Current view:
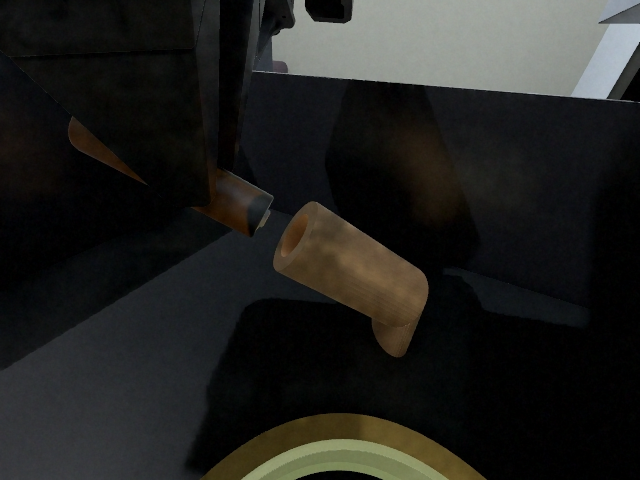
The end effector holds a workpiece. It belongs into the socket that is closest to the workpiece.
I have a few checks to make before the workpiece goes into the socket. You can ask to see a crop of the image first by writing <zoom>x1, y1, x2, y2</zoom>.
<zoom>190, 160, 330, 300</zoom>
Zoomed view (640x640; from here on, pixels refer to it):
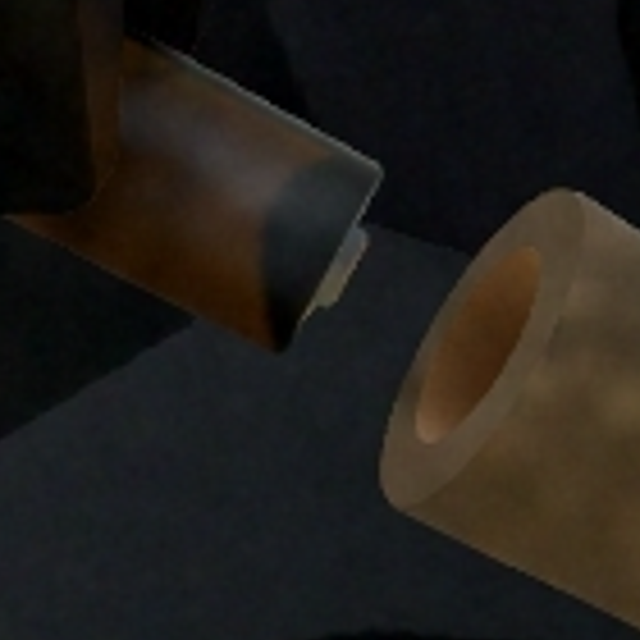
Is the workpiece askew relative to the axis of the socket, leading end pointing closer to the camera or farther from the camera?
closer
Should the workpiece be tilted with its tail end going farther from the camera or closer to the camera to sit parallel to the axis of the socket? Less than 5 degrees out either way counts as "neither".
closer
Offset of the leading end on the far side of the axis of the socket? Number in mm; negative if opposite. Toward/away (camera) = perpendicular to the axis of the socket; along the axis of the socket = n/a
0.3
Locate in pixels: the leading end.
(351, 272)
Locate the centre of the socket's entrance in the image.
(476, 342)
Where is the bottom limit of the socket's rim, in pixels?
(420, 439)
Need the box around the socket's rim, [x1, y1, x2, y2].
[416, 247, 540, 441]
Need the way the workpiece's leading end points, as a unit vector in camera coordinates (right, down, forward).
[0.86, 0.47, 0.20]
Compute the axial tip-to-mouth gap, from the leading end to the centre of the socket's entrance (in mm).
9.7
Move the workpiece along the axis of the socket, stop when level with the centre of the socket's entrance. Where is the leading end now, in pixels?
(474, 343)
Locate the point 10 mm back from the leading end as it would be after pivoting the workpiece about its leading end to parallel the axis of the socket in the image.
(210, 192)
